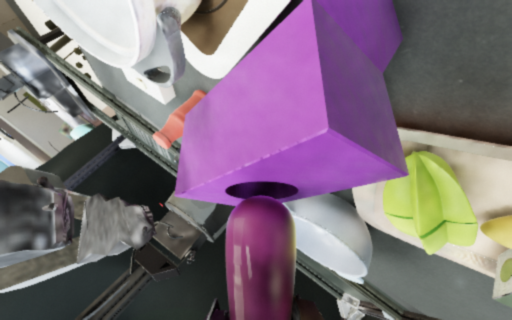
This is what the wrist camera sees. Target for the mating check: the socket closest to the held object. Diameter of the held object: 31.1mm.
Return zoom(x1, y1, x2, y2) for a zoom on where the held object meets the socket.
zoom(150, 110, 360, 320)
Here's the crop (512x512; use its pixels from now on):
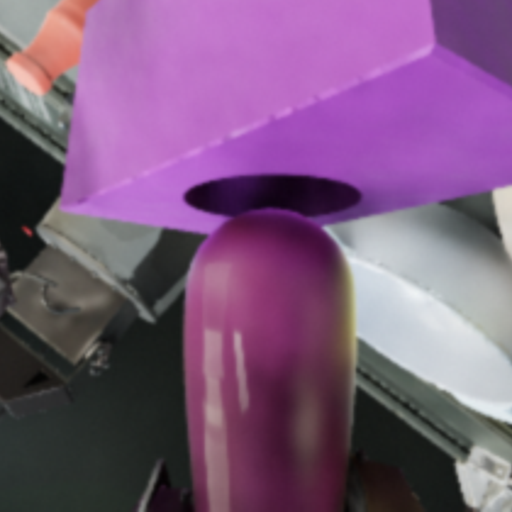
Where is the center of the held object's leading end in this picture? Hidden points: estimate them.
(270, 212)
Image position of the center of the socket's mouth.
(272, 200)
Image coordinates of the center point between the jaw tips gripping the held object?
(269, 490)
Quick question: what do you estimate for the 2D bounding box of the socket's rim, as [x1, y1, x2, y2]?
[183, 174, 362, 219]
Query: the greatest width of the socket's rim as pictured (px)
179 px
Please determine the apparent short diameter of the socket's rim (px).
45 px
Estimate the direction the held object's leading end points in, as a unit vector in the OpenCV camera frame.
[0.01, -0.89, 0.46]
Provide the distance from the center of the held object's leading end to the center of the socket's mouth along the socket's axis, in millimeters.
2.1 mm
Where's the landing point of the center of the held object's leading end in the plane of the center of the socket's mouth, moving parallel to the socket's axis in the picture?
(270, 202)
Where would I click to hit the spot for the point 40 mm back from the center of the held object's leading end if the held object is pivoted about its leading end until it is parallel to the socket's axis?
(272, 444)
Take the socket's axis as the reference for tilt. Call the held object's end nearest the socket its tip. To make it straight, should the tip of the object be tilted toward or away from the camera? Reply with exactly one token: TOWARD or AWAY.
TOWARD
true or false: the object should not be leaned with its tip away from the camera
true
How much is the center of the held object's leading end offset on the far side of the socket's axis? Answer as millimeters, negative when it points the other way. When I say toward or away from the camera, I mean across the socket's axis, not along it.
1.9
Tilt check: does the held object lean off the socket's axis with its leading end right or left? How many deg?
Right, 0.7 degrees
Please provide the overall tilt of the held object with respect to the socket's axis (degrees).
5.4 degrees
